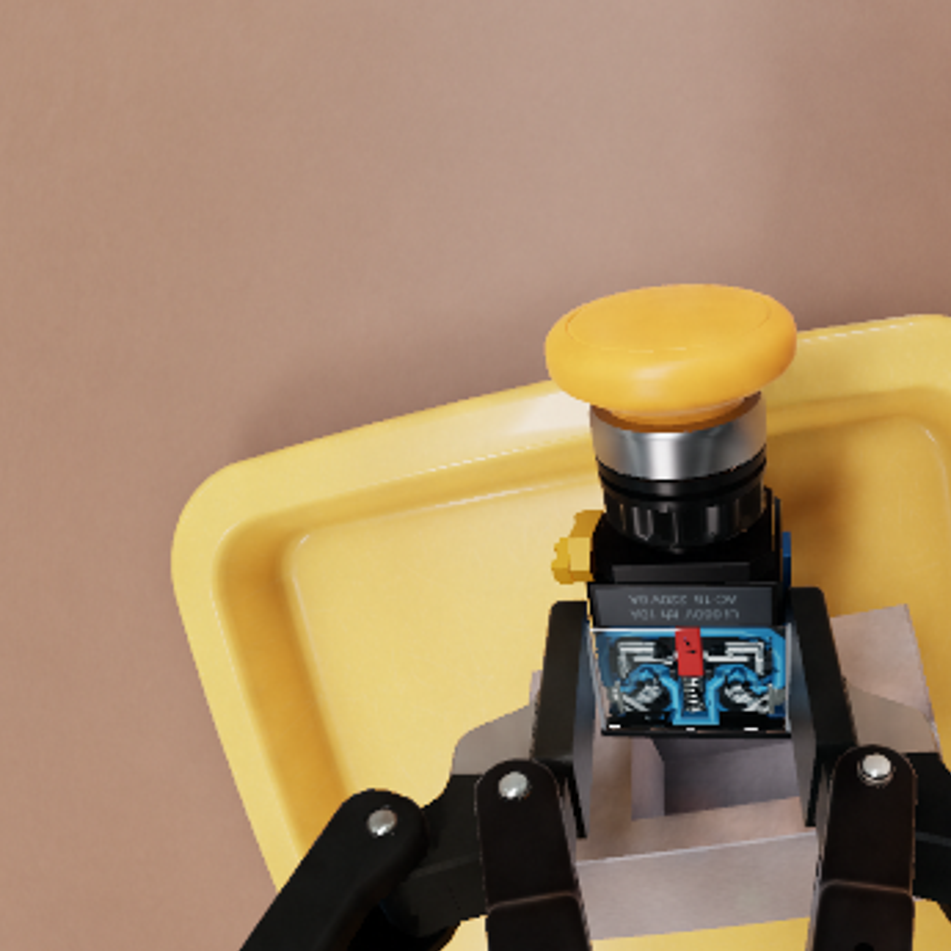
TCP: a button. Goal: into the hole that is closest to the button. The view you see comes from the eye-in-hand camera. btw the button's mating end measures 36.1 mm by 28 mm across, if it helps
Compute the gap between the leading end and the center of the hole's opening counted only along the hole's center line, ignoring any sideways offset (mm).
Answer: 22.1

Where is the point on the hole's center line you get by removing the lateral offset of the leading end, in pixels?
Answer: (692, 690)

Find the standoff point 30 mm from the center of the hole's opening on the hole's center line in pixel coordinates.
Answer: (683, 668)

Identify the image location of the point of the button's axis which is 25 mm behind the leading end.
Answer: (693, 588)

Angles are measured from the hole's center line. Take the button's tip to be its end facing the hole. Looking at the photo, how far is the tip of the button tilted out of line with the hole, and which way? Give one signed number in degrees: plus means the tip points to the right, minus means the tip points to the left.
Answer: -13°

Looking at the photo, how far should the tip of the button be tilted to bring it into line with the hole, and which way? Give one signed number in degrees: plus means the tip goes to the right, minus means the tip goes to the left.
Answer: 13°

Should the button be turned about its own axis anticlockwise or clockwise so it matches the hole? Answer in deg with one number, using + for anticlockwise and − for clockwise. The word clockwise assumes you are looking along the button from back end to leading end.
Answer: +5

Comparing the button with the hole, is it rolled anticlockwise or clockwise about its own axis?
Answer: clockwise

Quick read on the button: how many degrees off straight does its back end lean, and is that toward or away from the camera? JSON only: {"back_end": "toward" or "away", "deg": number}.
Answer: {"back_end": "away", "deg": 8}

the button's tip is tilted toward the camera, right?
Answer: yes

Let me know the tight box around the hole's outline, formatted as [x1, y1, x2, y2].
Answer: [631, 676, 810, 820]

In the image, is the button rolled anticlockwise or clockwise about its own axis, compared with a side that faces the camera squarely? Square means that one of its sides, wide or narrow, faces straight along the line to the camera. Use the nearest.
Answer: clockwise

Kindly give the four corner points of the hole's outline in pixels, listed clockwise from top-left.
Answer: (633, 704), (796, 676), (810, 794), (631, 820)

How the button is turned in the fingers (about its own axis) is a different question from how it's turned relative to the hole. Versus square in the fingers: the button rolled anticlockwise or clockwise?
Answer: clockwise

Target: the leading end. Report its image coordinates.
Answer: (701, 688)

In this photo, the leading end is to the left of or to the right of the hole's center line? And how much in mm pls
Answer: 1.7 mm right

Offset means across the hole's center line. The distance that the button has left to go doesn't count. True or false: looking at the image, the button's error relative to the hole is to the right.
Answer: True

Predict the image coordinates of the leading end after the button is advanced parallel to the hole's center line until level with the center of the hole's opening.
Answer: (724, 745)
